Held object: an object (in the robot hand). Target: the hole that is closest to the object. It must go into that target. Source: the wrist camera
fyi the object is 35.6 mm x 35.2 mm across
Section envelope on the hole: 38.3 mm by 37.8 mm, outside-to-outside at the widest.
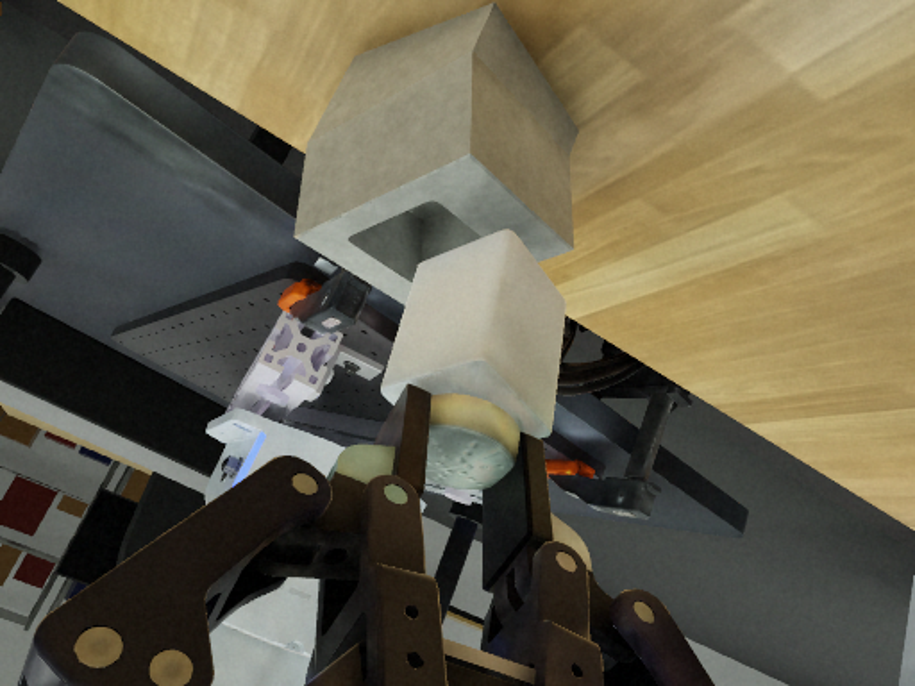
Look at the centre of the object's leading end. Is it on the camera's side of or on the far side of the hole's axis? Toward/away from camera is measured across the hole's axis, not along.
Camera's side

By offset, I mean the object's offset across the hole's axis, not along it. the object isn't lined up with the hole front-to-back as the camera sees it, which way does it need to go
back, away from the camera

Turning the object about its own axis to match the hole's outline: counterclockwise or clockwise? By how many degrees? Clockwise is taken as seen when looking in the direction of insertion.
Counterclockwise, 1°

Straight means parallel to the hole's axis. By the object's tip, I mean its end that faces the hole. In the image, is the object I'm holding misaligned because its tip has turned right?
Yes

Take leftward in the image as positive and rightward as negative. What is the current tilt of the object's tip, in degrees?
-9°
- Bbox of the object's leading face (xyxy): [415, 223, 570, 332]

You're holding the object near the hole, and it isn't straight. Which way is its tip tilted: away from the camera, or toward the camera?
away

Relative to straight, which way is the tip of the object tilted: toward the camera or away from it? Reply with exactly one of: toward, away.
away
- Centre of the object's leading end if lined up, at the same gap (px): [422, 294]

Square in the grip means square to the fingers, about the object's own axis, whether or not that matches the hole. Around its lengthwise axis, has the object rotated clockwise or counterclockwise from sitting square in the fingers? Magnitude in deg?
Clockwise, 30°
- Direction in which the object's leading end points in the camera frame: [0.18, -0.75, 0.63]
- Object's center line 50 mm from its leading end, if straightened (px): [492, 434]

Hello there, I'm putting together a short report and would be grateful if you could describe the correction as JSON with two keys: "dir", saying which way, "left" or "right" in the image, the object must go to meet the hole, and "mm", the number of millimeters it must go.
{"dir": "left", "mm": 22.1}

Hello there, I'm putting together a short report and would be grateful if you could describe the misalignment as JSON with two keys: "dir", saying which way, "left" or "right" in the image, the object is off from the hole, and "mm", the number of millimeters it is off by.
{"dir": "right", "mm": 22.1}
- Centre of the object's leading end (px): [492, 282]
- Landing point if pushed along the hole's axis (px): [493, 234]
